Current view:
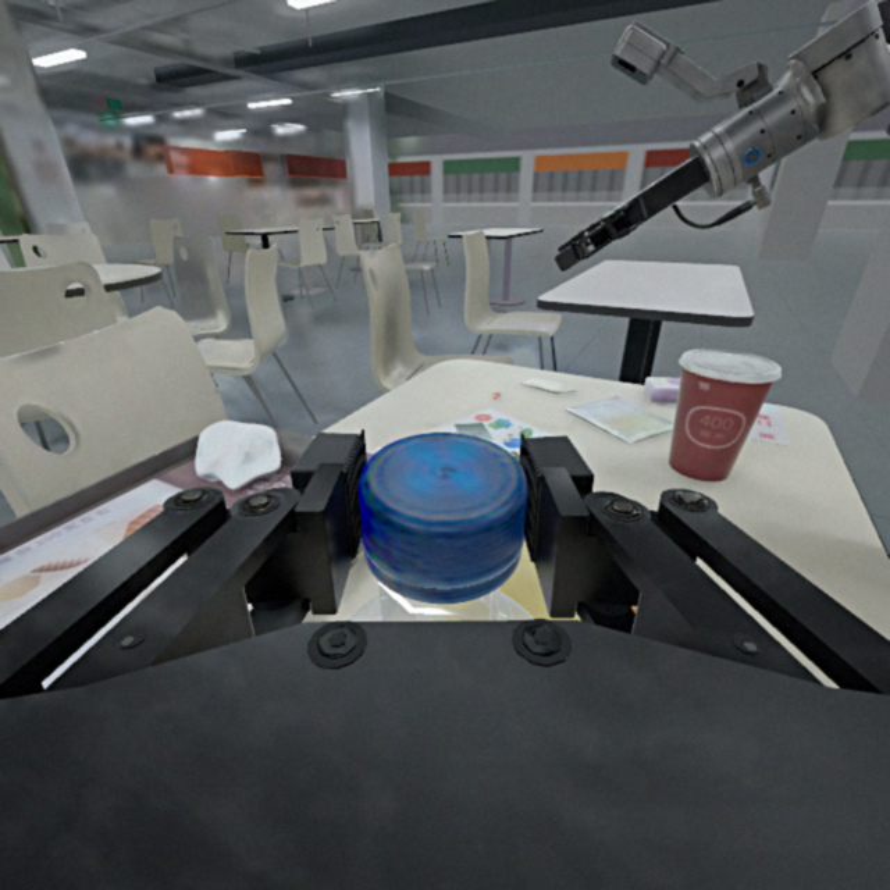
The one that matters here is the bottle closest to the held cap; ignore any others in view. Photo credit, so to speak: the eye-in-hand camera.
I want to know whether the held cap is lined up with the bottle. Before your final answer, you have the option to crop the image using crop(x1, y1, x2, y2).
crop(280, 410, 560, 690)
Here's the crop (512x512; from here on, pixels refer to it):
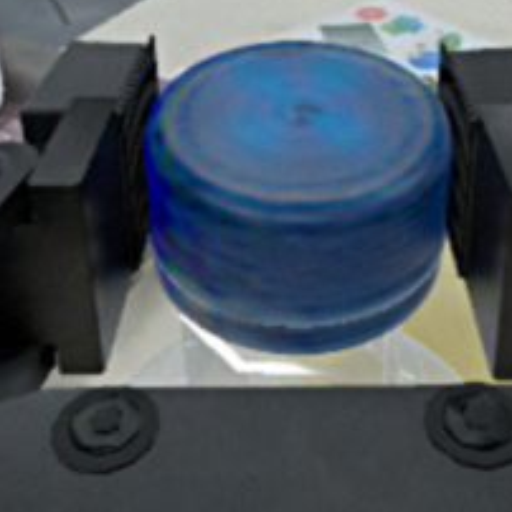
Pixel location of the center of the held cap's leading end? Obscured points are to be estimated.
[296, 240]
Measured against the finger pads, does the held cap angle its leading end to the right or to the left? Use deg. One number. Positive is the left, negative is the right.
0
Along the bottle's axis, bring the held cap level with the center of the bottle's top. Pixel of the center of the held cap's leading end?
[297, 292]
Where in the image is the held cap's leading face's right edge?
[439, 240]
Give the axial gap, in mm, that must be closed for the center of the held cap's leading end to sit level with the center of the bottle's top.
7.5 mm
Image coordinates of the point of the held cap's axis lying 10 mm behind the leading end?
[298, 168]
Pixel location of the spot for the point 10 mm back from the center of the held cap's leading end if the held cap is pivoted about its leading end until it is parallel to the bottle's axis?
[296, 164]
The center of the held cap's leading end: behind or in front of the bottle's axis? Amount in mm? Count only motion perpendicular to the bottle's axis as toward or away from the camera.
0.5 mm in front
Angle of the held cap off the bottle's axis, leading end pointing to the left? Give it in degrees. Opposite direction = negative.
+1
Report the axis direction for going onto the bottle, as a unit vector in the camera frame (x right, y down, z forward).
[0.00, 0.88, 0.47]
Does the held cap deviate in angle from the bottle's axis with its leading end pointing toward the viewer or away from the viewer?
Away
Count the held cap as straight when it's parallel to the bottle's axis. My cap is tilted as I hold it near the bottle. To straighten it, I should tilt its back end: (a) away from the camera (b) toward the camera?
a
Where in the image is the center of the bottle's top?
[294, 289]
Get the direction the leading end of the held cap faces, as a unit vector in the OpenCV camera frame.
[-0.02, 0.85, 0.53]
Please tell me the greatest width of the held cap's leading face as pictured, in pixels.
289
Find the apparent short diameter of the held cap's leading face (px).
206
